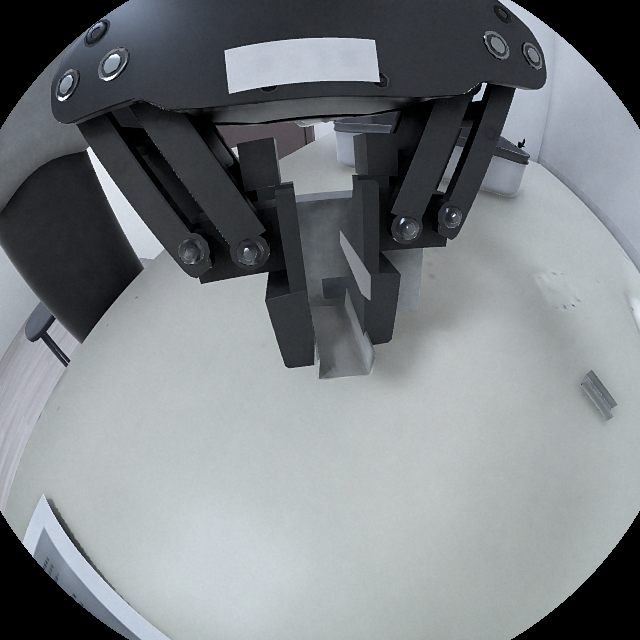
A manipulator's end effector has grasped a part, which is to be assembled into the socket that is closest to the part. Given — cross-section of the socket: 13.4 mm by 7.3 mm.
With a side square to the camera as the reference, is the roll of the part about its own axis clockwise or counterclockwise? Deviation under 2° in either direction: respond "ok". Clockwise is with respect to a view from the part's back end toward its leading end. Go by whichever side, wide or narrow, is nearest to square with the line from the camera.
Clockwise
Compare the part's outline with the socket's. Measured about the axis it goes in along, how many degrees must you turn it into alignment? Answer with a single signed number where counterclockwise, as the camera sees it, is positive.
+7 degrees
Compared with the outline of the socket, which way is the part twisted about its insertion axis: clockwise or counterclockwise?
It's twisted clockwise.
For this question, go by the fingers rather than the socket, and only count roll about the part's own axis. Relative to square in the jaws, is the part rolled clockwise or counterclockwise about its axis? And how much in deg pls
Clockwise, 7°
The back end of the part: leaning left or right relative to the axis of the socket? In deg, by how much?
Right, 4°
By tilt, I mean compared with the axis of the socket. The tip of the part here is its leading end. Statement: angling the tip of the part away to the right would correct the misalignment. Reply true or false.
true
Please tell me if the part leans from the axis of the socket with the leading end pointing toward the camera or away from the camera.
Toward
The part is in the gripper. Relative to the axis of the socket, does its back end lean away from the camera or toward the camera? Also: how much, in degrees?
Away, 4°
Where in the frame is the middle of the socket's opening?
(343,287)
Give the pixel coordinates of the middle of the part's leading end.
(326,298)
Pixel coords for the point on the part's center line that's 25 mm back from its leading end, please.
(343,359)
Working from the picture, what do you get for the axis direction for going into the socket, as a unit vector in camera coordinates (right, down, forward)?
[-0.05, -0.56, 0.83]
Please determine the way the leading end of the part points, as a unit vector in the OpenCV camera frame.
[-0.13, -0.60, 0.79]
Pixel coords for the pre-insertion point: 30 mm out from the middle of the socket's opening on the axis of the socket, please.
(361,349)
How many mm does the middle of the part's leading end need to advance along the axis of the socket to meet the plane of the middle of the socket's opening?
5.7 mm
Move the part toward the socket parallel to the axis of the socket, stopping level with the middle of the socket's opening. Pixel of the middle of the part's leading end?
(324,289)
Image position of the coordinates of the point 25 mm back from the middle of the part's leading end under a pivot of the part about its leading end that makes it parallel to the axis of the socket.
(334,355)
